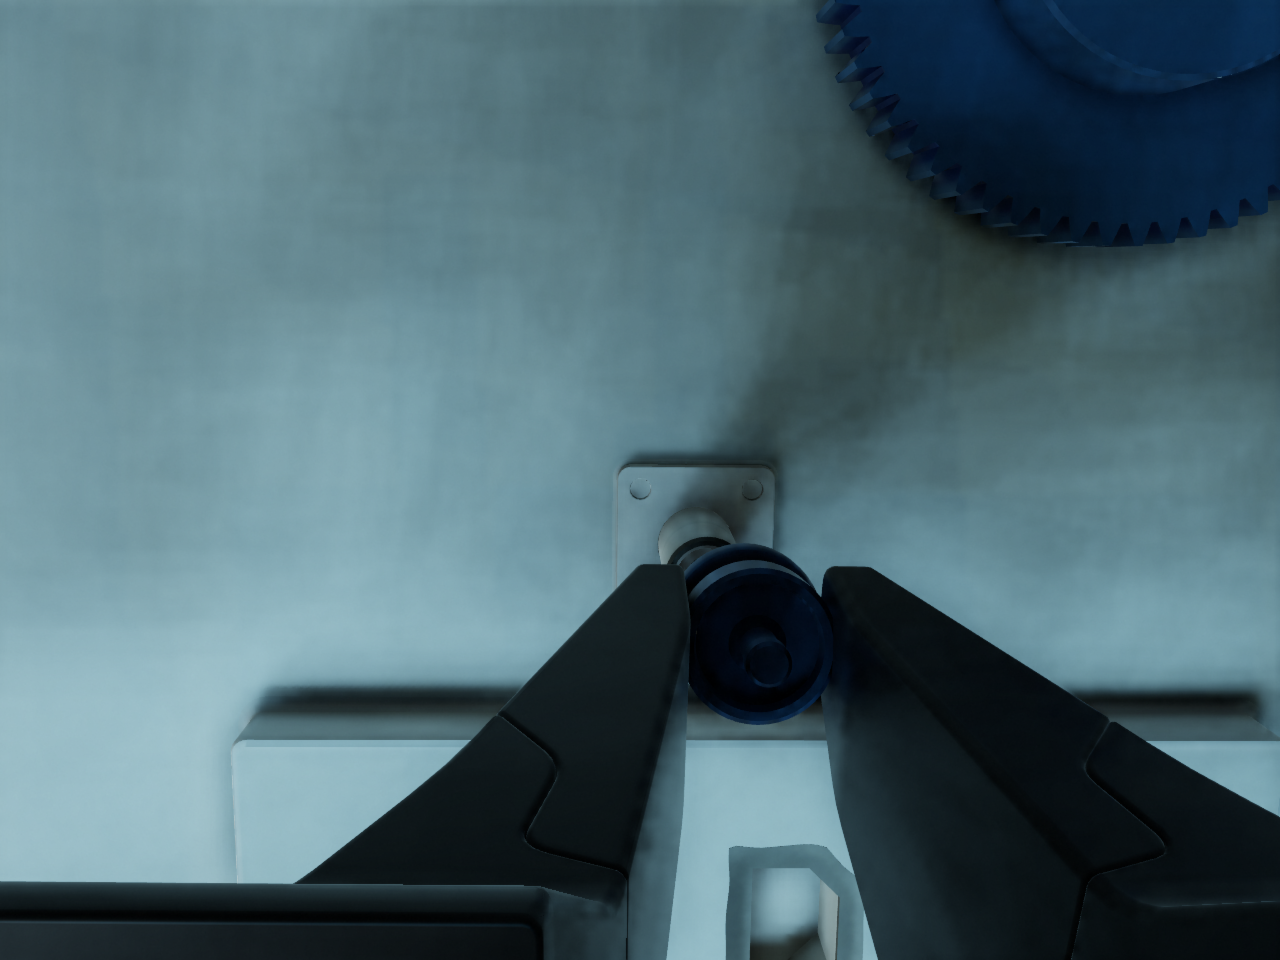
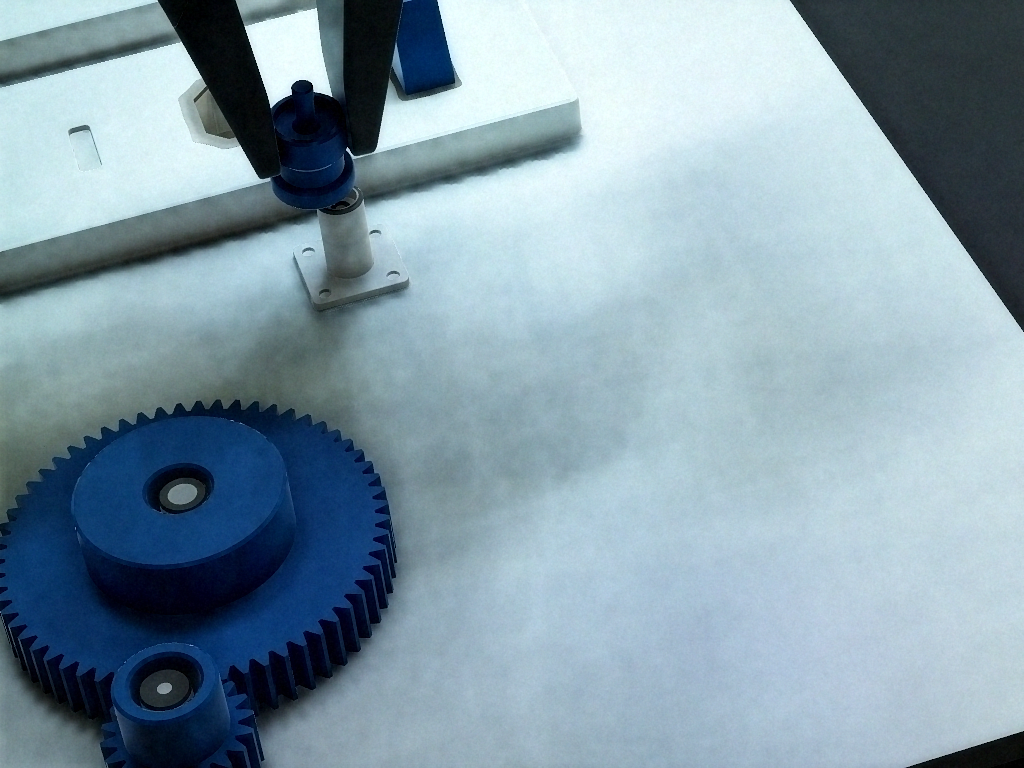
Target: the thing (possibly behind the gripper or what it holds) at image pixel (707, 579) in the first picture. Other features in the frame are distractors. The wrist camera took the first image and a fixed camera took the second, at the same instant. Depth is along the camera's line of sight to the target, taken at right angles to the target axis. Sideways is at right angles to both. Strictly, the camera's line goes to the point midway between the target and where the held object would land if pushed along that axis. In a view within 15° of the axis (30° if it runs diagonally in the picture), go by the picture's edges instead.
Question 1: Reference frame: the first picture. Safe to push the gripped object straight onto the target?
Not yet. Swing the gripped object's back end 7° further from the camera, pivoting on its leading end. Move the gripped object 2.0 mm to the left and 4.2 mm nearer to the camera. Then push it straight on.
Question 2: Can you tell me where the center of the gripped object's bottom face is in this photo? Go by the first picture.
(742, 617)
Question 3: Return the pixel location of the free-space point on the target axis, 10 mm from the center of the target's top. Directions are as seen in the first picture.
(716, 607)
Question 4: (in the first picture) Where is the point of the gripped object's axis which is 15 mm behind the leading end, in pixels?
(759, 647)
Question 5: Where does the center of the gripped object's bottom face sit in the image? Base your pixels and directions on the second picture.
(313, 181)
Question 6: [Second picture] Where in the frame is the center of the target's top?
(338, 197)
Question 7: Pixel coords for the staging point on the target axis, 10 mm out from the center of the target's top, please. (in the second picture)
(330, 151)
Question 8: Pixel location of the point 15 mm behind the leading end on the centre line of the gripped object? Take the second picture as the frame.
(305, 118)
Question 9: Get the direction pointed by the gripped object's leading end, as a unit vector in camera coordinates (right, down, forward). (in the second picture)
[0.03, 0.66, 0.75]
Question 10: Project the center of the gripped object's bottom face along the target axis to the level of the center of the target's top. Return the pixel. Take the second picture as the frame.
(315, 191)
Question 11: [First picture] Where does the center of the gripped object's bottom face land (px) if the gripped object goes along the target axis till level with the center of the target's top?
(740, 610)
